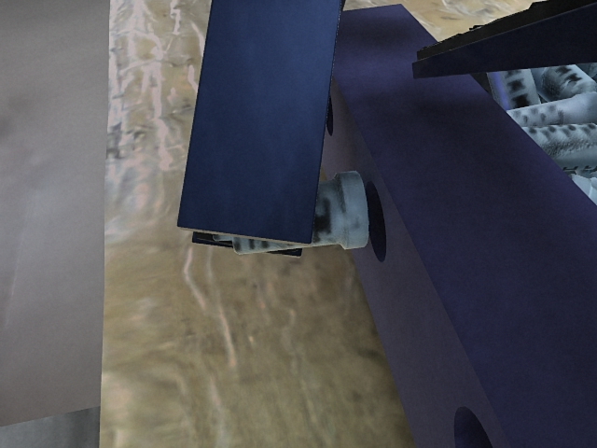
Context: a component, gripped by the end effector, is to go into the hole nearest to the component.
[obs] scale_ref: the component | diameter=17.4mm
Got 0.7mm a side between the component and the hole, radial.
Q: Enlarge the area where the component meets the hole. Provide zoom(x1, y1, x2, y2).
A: zoom(220, 100, 410, 290)
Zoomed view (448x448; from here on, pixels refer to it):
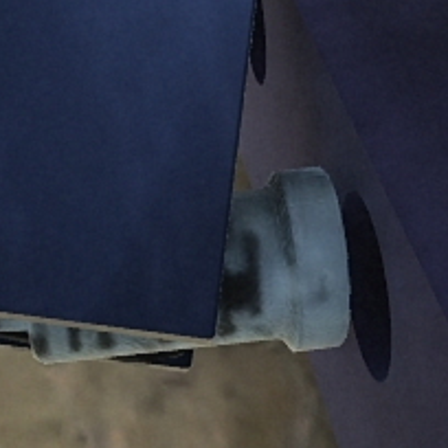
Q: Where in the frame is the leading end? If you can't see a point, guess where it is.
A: [331, 256]
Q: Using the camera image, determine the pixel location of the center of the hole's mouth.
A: [364, 286]
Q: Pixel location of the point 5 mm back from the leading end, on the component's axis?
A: [280, 262]
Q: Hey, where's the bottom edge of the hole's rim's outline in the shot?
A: [379, 383]
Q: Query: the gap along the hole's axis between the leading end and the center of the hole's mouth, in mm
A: 3 mm
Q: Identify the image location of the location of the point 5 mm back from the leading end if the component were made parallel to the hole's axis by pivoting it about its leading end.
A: [280, 263]
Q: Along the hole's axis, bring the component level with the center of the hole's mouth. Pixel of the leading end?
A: [358, 252]
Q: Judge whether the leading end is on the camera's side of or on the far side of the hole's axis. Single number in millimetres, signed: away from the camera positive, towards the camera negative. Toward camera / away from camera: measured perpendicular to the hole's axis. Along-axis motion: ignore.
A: 1
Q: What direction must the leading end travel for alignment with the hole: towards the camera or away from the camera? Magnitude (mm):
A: Towards, 1 mm
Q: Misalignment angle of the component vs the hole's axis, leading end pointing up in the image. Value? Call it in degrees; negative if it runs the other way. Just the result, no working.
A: -2
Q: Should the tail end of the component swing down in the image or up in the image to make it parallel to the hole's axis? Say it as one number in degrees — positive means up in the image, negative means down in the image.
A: -2
